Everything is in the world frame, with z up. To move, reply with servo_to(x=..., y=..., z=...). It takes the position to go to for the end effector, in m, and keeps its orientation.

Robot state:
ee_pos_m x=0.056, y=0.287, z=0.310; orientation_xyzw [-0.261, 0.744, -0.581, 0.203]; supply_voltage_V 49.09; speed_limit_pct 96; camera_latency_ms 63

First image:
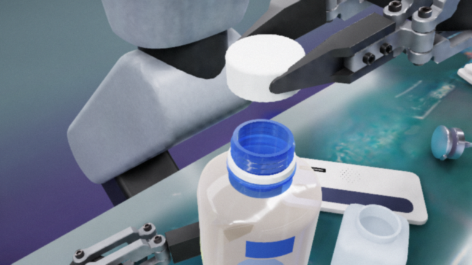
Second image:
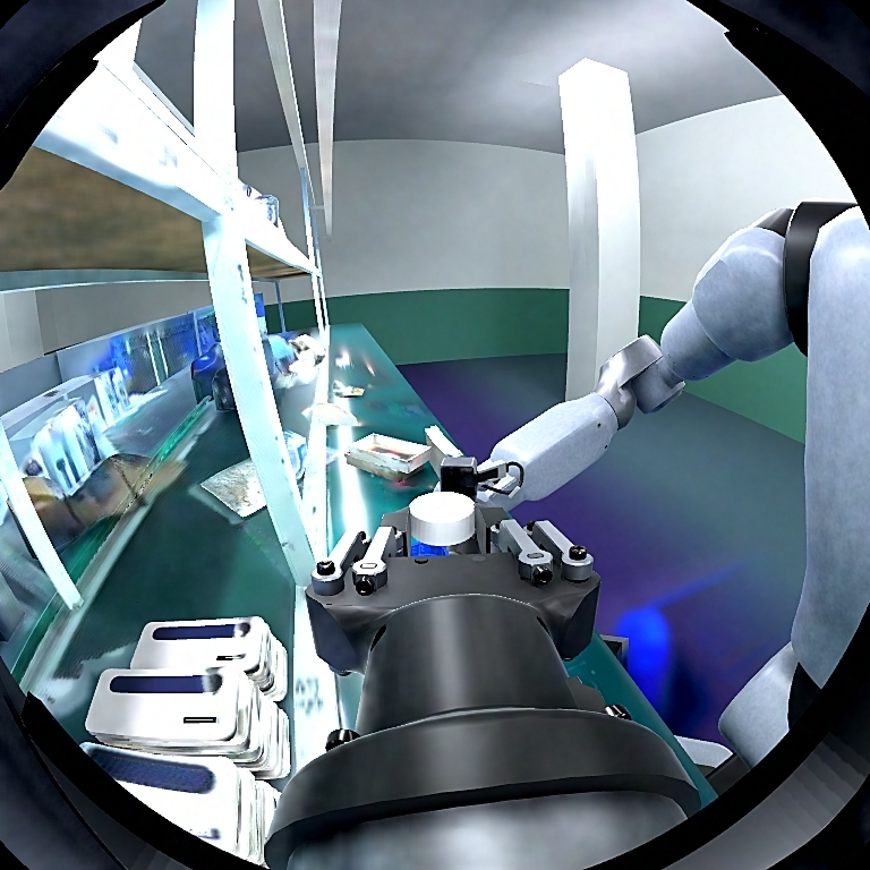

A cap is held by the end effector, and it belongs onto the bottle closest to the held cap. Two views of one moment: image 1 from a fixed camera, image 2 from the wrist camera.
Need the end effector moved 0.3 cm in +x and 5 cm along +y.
servo_to(x=0.059, y=0.337, z=0.310)
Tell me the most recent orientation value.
[-0.261, 0.744, -0.581, 0.203]
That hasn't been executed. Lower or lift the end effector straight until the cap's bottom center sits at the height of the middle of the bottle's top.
servo_to(x=0.056, y=0.287, z=0.286)
